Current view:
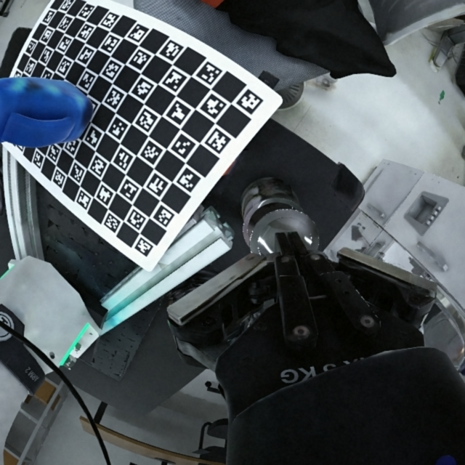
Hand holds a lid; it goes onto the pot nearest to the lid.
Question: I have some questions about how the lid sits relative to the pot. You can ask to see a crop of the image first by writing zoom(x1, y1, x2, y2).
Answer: zoom(220, 170, 370, 320)
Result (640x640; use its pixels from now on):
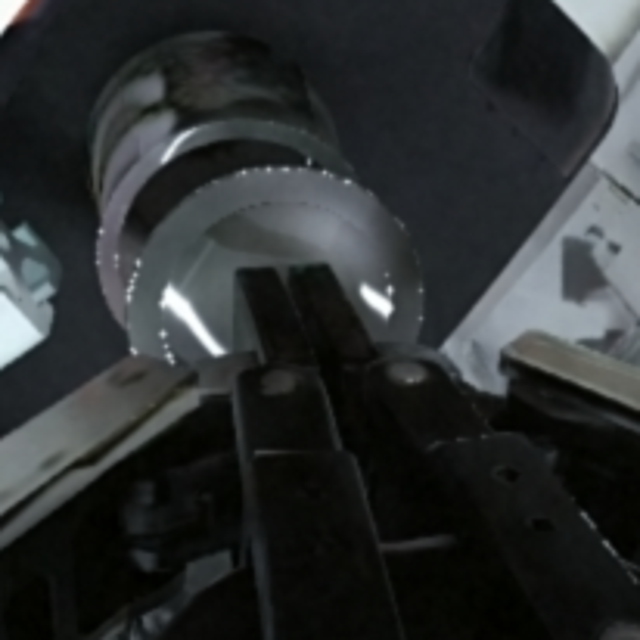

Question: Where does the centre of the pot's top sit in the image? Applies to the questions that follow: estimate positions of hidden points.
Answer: (239, 257)

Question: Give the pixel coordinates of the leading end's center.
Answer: (276, 310)

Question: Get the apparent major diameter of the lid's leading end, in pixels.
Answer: 299

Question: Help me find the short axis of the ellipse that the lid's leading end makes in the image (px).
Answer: 272

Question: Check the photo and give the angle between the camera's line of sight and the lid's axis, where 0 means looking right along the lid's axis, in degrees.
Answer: 24

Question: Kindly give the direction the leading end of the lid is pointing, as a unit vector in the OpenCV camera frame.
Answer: [0.08, -0.34, 0.94]

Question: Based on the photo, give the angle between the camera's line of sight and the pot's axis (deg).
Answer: 24

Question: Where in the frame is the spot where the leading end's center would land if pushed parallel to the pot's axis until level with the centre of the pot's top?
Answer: (267, 280)

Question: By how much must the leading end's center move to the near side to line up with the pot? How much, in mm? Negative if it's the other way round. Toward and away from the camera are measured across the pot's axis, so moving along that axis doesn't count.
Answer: 6.4

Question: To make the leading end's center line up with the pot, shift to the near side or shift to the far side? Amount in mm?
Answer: 6.4 mm to the near side

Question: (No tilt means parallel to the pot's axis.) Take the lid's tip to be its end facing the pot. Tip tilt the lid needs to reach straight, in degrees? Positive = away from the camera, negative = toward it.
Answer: -4°

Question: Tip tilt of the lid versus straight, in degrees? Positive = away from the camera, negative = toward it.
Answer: +4°
